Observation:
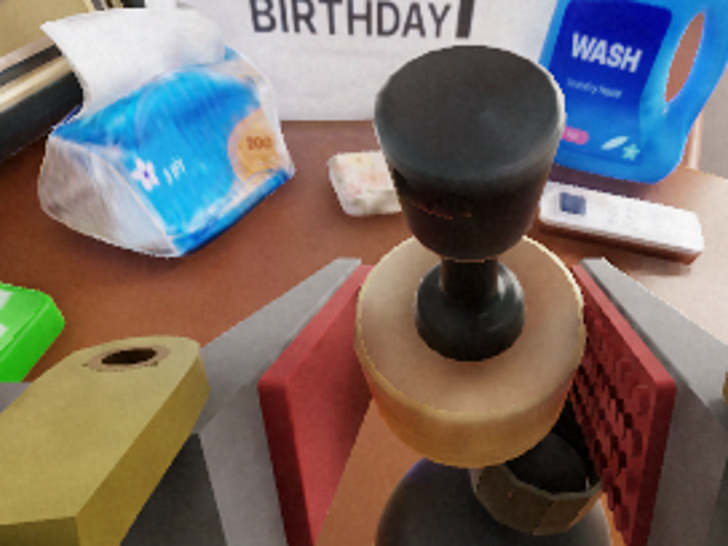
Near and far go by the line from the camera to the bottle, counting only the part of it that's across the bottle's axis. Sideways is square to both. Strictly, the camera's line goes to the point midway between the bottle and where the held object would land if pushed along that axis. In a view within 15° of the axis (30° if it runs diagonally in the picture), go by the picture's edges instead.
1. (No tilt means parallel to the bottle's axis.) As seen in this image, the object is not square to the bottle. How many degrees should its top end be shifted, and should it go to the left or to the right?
5 degrees, to the right
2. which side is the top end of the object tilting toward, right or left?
left
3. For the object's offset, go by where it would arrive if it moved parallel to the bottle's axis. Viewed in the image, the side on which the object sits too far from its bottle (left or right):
Left
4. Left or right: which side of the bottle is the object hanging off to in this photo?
left
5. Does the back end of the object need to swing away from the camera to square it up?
Yes
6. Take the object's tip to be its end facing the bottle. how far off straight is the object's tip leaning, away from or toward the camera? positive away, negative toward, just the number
+14°
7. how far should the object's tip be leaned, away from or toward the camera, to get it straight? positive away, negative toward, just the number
-14°
